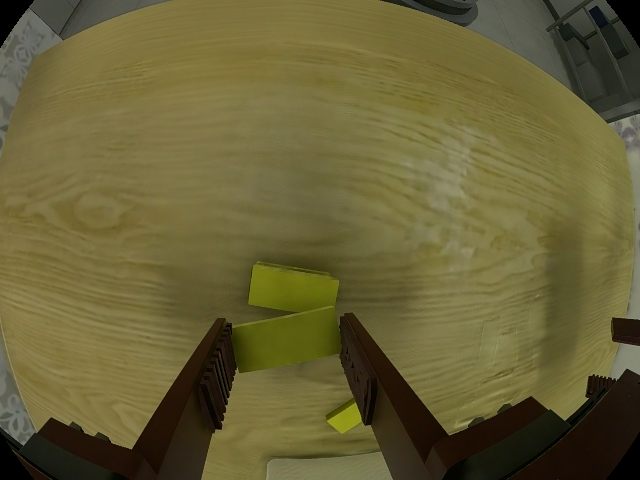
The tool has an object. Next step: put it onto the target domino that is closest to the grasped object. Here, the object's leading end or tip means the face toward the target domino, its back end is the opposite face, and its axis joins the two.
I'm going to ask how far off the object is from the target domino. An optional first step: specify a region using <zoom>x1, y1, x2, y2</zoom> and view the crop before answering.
<zoom>210, 210, 390, 390</zoom>
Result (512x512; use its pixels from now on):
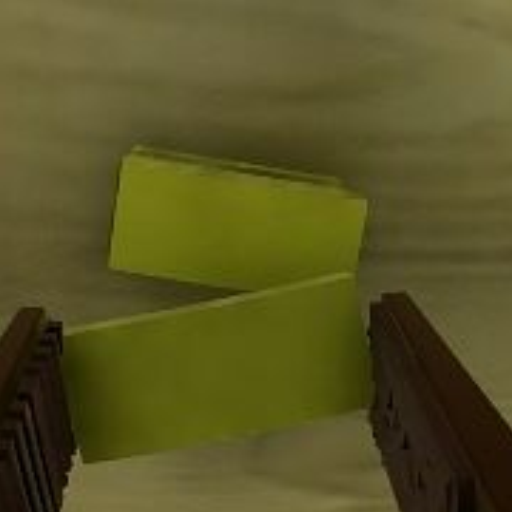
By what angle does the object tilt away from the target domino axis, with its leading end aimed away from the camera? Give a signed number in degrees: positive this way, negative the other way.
+9
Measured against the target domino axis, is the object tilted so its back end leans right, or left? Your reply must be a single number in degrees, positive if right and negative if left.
0
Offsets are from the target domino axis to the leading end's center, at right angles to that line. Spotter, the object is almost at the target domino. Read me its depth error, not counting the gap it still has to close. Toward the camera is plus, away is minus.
-15.2 mm
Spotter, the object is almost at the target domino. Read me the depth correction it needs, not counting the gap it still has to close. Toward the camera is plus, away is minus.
+15.2 mm
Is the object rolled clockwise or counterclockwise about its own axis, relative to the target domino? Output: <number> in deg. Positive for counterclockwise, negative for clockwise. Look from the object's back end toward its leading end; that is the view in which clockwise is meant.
+21
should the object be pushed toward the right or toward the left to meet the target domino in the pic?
toward the right
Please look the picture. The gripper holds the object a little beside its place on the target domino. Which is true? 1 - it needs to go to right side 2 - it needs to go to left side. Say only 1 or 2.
1
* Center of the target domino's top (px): [237, 236]
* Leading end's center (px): [215, 365]
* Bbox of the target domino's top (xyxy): [106, 160, 369, 306]
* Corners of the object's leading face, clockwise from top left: [59, 328], [345, 270], [372, 392], [91, 449]
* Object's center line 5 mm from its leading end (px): [215, 372]
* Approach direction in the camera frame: [-0.11, -0.01, 0.99]
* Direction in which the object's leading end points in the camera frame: [-0.11, 0.15, 0.98]
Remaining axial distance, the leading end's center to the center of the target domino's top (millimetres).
Hard to tell when looking along the axis: about 15 to 29 mm. A side view would help.
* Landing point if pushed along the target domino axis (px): [218, 315]
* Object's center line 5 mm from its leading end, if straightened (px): [215, 377]
